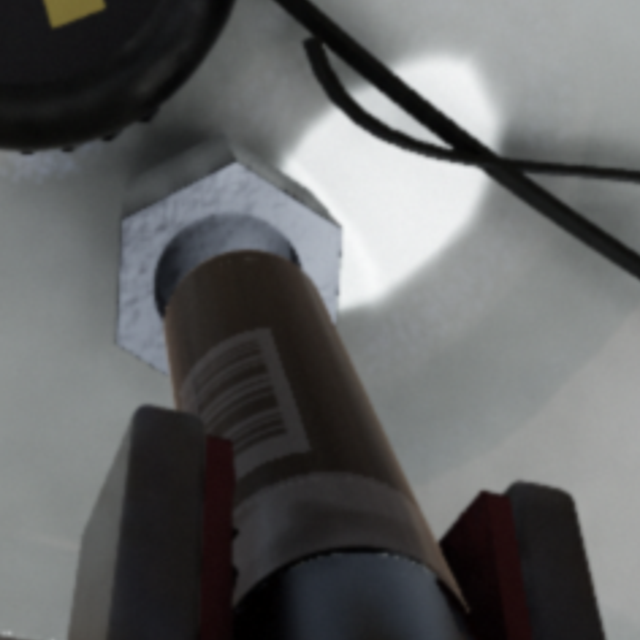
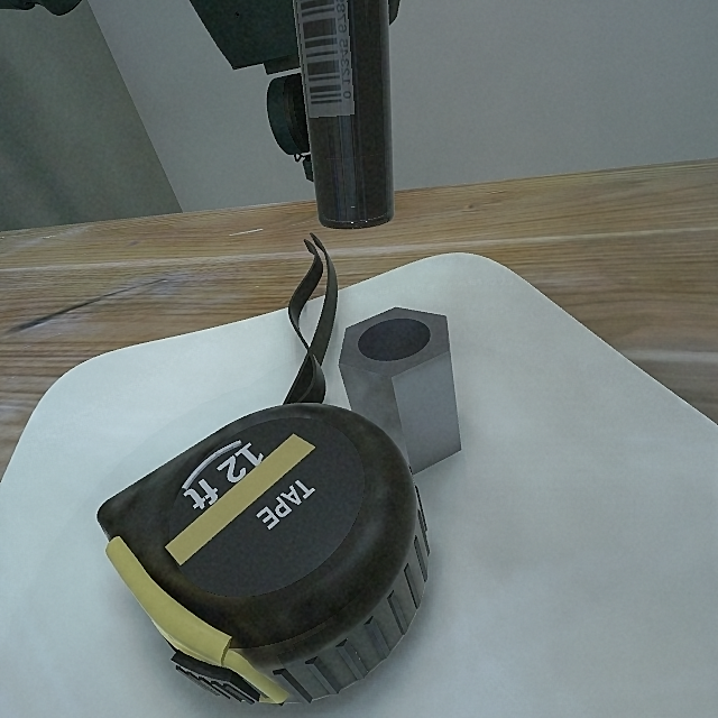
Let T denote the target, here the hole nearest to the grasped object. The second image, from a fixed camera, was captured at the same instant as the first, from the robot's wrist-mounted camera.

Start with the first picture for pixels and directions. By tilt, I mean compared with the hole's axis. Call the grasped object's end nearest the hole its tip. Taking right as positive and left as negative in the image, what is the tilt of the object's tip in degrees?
-3.0°
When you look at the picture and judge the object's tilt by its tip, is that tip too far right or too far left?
The tip is too far left.
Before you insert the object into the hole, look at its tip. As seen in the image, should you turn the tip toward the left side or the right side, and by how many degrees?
The right side, 3.0 degrees
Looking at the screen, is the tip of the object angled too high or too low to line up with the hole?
Too high
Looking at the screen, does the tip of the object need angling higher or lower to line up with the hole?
Lower
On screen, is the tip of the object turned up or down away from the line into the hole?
up
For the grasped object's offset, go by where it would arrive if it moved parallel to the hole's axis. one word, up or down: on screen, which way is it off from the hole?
up
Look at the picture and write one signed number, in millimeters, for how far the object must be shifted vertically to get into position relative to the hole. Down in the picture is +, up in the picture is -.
+3.8 mm
